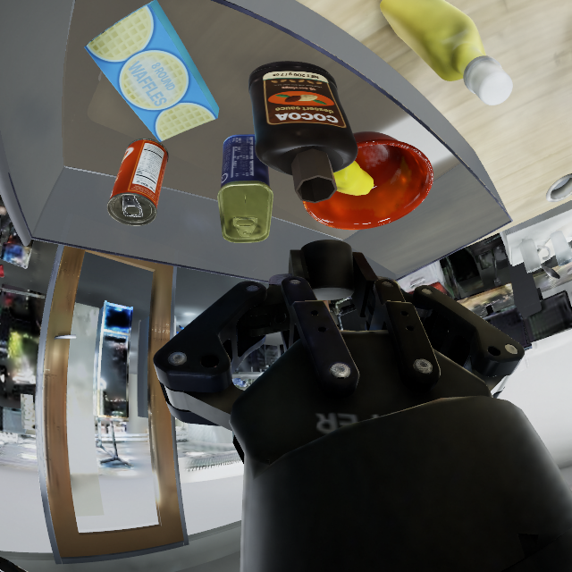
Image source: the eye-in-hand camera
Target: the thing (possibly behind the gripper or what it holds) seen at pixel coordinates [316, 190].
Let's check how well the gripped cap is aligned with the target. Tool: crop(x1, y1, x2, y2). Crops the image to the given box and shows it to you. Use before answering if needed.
crop(230, 150, 410, 330)
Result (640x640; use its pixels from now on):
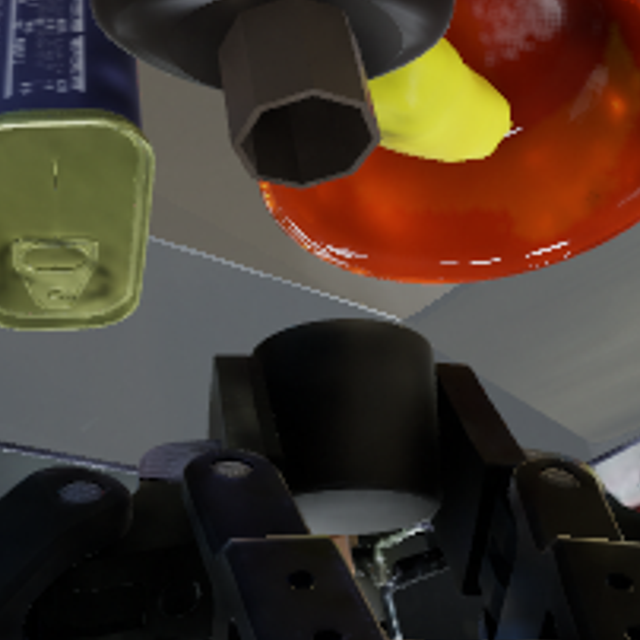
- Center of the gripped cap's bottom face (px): (341, 357)
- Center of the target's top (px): (307, 142)
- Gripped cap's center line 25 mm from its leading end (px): (346, 505)
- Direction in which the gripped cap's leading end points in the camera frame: [0.01, -0.96, 0.28]
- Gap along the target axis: 32.4 mm
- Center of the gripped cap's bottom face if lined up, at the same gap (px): (337, 305)
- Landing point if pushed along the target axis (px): (313, 200)
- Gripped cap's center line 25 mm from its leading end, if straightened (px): (364, 499)

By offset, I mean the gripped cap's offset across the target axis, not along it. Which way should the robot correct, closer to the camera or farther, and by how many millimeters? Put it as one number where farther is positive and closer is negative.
-16.0 mm

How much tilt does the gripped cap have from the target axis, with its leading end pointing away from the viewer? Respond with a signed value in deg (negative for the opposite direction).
-5

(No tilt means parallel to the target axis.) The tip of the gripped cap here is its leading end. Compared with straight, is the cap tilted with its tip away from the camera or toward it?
It's tilted with its tip toward the camera.

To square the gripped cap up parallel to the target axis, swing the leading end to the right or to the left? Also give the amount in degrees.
Left, 7°

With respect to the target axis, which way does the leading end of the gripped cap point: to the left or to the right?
Right
